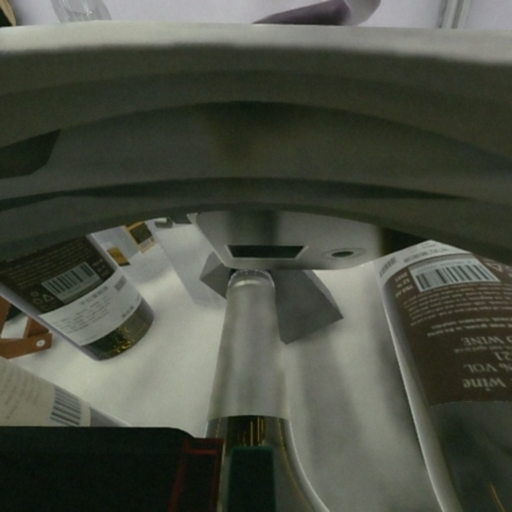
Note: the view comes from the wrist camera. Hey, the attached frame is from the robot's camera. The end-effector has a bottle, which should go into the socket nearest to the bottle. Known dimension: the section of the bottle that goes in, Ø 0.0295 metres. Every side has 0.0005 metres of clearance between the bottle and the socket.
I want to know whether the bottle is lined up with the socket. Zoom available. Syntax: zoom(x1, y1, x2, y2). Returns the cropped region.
zoom(160, 220, 390, 450)
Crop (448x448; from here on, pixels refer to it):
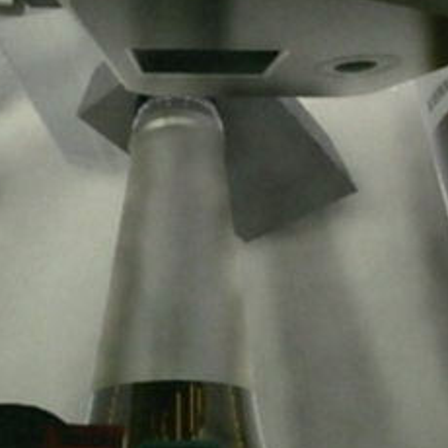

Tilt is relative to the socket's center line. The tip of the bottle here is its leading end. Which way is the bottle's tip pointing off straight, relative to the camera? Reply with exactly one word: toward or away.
toward

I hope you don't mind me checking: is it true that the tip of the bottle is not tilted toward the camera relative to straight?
No

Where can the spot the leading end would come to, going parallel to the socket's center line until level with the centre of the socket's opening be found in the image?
[178, 114]

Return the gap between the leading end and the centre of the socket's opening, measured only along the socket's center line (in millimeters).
2.9

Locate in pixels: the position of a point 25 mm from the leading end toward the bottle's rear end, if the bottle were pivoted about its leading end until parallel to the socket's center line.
[177, 179]

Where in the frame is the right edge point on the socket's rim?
[221, 114]

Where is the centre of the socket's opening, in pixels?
[177, 114]

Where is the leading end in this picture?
[178, 119]
